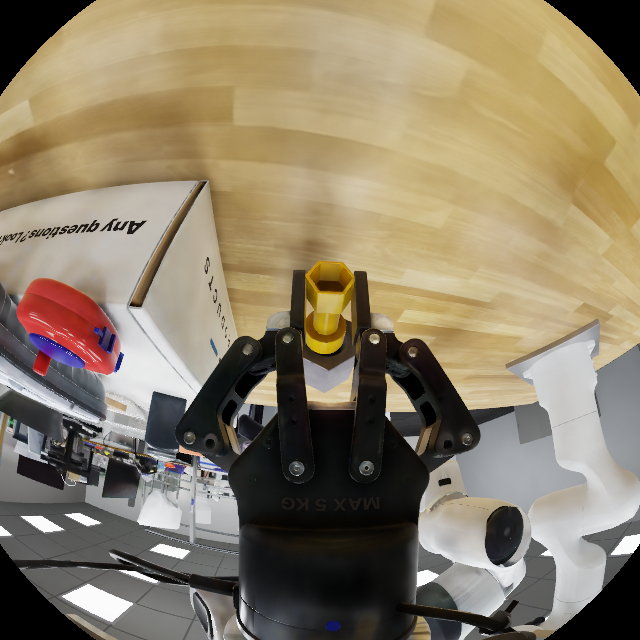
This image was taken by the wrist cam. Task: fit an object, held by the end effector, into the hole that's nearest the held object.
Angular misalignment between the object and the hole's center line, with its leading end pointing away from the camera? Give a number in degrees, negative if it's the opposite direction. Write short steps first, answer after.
If it were straight, the object would be seen about 29° from end-on
It's seen about 30° from end-on
Its back end leans 30 - 29 = 1° further from the camera, so its leading end points nearer to the camera
So: -1
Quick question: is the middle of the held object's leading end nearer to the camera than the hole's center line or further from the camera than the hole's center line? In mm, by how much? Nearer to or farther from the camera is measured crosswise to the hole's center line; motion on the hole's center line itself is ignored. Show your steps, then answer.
Leading end at [324, 337], hole at [327, 338]
Gap along the axis ≈ 2.4 mm
Pushed straight in, it lands at [324, 338]
Its miss has a component of 0.6 px nearer to the camera
Scale that way ≈ 1.17 px/mm
Offset = 0.6 / 1.17 = 0.5 mm
So: Nearer, 0.5 mm
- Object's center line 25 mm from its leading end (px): [326, 318]
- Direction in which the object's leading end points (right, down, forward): [-0.04, 0.56, 0.83]
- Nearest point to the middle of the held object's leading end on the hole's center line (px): [327, 336]
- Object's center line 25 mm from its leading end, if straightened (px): [326, 319]
